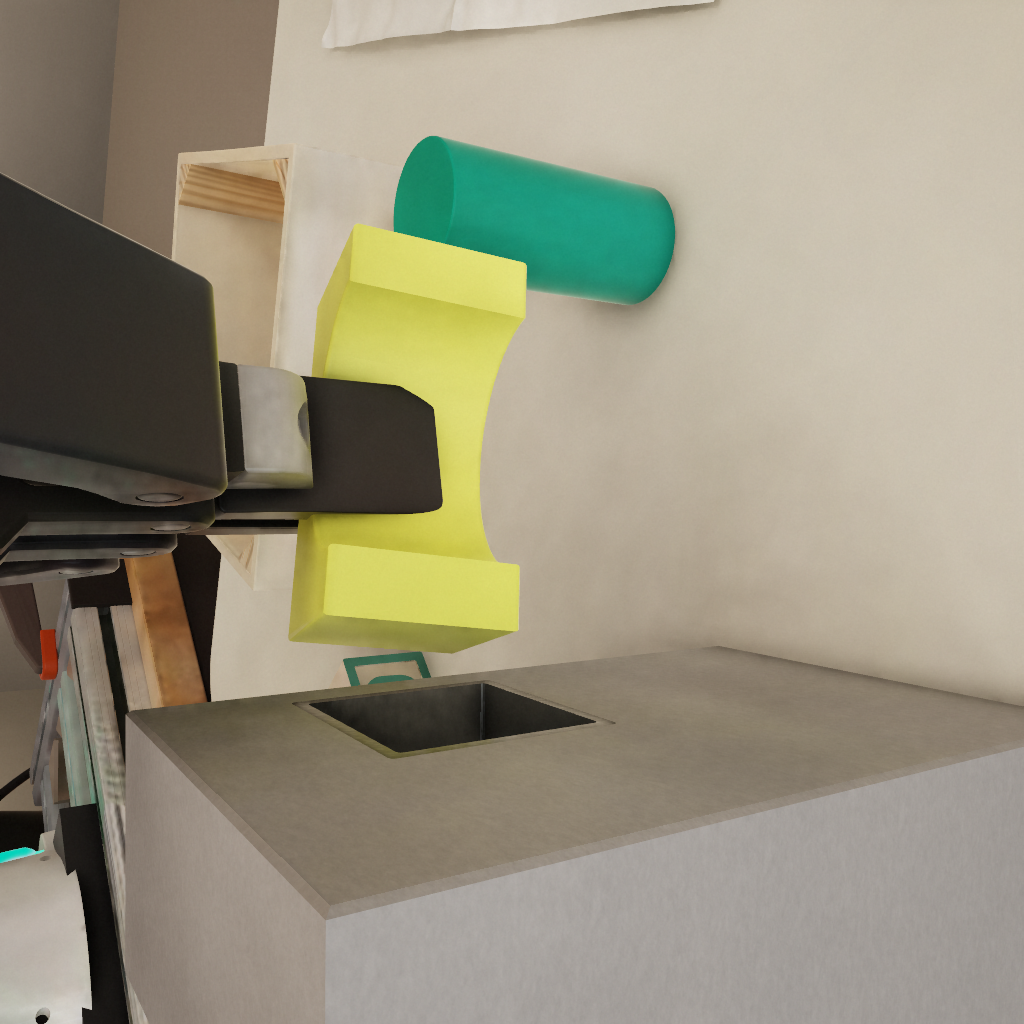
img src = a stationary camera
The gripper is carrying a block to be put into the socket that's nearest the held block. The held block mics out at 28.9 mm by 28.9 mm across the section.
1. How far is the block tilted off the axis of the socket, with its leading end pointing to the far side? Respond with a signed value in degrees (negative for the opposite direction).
-17

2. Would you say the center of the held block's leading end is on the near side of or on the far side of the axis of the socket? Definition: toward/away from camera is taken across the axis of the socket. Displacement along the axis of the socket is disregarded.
far side

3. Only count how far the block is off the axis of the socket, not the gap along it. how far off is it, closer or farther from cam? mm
farther, 1.9 mm

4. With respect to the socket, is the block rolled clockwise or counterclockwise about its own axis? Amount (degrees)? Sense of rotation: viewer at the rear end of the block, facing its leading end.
11 degrees clockwise

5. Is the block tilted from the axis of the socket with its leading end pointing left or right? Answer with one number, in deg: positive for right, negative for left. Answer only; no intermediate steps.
-2

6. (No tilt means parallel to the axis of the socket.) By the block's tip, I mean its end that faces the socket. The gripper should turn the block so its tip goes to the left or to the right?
So the tip goes to the right.

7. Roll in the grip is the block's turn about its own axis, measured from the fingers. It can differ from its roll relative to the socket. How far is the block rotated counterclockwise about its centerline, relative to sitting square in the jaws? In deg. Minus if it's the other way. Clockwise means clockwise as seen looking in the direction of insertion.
-11

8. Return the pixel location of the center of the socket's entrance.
(448, 712)

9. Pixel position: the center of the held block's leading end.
(397, 636)

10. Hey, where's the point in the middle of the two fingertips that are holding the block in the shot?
(409, 460)

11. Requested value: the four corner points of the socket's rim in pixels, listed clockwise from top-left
(307, 703), (484, 683), (598, 722), (398, 753)

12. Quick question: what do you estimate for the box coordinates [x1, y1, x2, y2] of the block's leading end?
[287, 614, 520, 653]

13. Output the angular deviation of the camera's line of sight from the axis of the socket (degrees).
77

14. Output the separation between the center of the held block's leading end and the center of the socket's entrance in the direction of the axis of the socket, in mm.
11.4

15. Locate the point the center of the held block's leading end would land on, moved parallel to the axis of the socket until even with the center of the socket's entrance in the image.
(396, 710)
